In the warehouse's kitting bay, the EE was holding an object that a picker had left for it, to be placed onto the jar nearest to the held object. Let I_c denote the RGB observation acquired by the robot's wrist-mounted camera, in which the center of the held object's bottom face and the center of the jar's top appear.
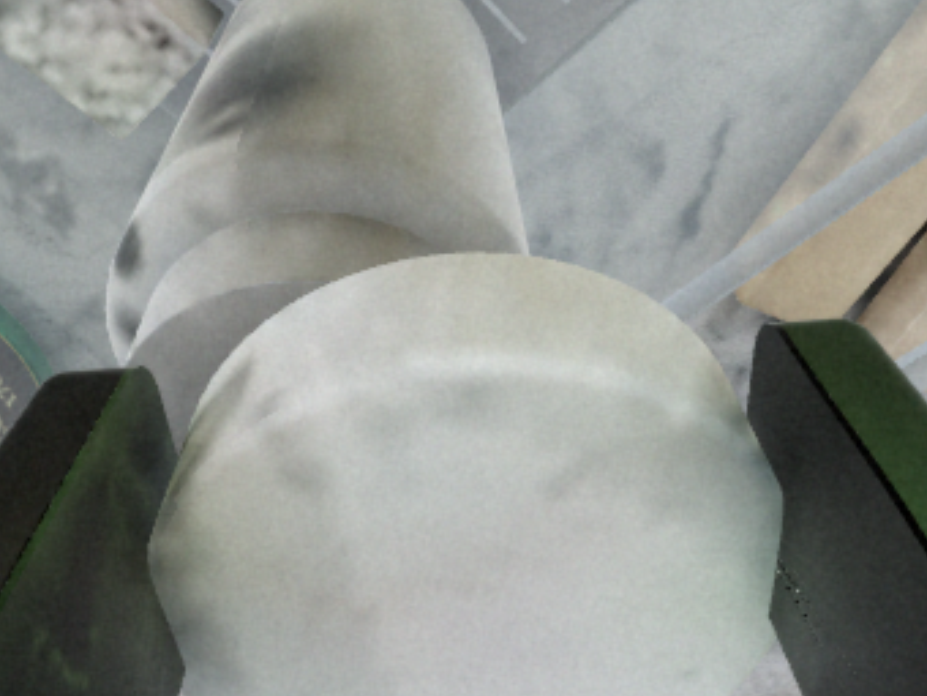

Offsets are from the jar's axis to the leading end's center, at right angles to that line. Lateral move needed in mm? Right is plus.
-14.4 mm

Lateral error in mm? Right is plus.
14.4 mm

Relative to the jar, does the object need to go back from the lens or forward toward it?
Back from the lens, 10.5 mm.

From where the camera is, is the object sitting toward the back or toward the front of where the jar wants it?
front

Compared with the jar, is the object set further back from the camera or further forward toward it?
Further forward

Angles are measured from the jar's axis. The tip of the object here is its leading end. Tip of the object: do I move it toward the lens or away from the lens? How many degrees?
Toward the lens, 4°

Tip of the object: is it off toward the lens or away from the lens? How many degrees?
Away from the lens, 4°

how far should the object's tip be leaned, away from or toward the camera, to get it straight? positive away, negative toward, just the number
-4°
